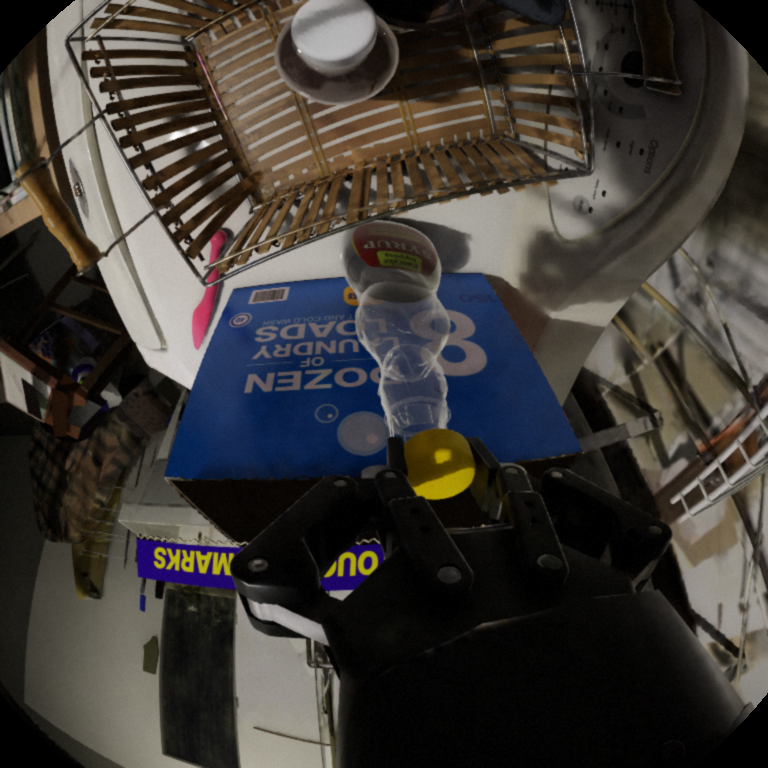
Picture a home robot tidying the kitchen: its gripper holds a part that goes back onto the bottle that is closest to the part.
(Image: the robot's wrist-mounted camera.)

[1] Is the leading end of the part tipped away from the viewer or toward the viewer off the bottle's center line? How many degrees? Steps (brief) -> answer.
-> If it were straight, the part would be seen about 60° from end-on
It's seen about 45° from end-on
Its back end leans 60 - 45 = 15° toward the viewer, so its leading end points away from the viewer
Final answer: 15 degrees away

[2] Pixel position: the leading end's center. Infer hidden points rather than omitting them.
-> (435, 455)

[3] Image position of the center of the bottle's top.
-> (419, 438)

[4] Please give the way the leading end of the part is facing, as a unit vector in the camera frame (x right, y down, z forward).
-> [-0.03, -0.53, 0.85]

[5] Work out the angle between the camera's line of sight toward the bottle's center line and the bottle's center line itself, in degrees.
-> 57

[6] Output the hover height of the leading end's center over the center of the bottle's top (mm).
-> 11.0

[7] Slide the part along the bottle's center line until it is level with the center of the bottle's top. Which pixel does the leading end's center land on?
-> (431, 436)
